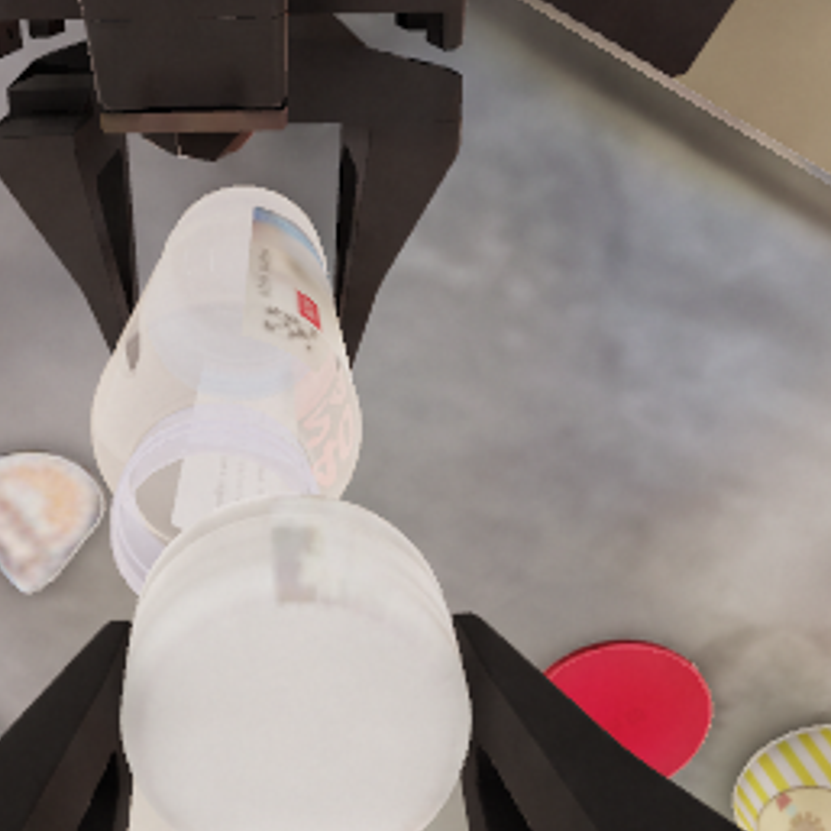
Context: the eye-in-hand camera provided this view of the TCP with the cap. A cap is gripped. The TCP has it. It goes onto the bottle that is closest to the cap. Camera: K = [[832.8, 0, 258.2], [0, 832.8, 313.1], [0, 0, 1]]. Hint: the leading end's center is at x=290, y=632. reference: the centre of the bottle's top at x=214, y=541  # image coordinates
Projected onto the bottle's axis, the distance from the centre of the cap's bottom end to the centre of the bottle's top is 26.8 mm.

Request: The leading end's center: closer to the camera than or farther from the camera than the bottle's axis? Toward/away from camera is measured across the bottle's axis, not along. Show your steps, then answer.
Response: Leading end at x=290, y=632, bottle at x=214, y=541
Gap along the axis ≈ 26.8 mm
Pushed straight on, it lands at x=286, y=523
Its miss has a component of 21.1 px closer to the camera
Scale that way ≈ 5.23 px/mm
Offset = 21.1 / 5.23 = 4.0 mm
Answer: Closer

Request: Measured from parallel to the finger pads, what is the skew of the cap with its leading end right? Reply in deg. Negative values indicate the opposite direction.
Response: 0

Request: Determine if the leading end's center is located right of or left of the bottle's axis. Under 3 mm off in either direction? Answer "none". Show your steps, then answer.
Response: Leading end at x=290, y=632, bottle at x=214, y=541
Gap along the axis ≈ 26.8 mm
Pushed straight on, it lands at x=286, y=523
Its miss has a component of 71.4 px right
Scale that way ≈ 6.01 px/mm
Offset = 71.4 / 6.01 = 11.9 mm
Answer: Right

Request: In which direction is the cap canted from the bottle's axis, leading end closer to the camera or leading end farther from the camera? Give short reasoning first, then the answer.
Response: If it were straight, the cap would be seen about 39° from end-on
It's seen about 34° from end-on
Its tail end leans 39 - 34 = 5° closer to the camera, so its leading end points farther from the camera
Answer: Farther
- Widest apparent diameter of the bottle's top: 210 px
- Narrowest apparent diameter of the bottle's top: 180 px
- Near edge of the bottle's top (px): x=216, y=447
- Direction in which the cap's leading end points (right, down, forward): [0.01, -0.22, 0.98]
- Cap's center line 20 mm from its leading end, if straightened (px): x=295, y=752
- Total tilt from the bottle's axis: 5°
